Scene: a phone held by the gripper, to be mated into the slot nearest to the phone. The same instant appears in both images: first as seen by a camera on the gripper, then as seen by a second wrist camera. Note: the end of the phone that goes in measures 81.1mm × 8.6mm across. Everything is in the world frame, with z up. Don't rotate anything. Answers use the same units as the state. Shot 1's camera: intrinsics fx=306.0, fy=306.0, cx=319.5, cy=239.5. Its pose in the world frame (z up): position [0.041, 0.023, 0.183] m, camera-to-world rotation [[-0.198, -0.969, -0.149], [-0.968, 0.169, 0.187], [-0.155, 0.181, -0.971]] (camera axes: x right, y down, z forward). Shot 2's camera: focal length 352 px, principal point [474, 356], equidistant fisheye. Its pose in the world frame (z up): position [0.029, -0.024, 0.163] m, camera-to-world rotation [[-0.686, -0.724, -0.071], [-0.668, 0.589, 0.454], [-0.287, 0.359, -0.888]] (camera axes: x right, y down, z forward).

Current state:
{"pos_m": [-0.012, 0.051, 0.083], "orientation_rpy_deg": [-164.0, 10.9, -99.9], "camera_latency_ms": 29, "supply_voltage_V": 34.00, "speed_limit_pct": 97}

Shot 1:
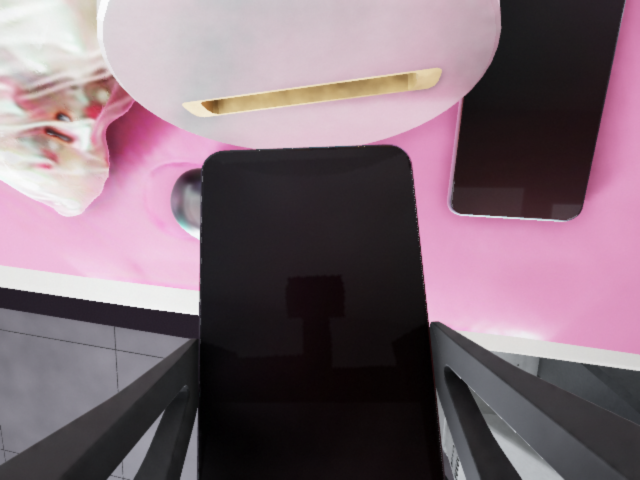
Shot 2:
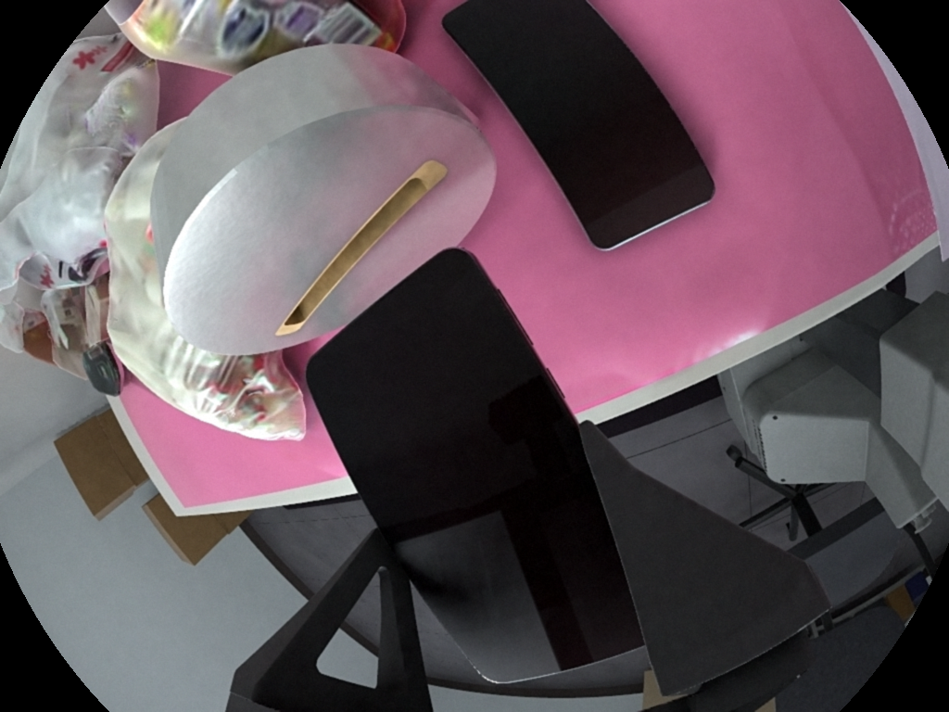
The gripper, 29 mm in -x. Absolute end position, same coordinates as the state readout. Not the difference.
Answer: [-0.041, 0.051, 0.083]
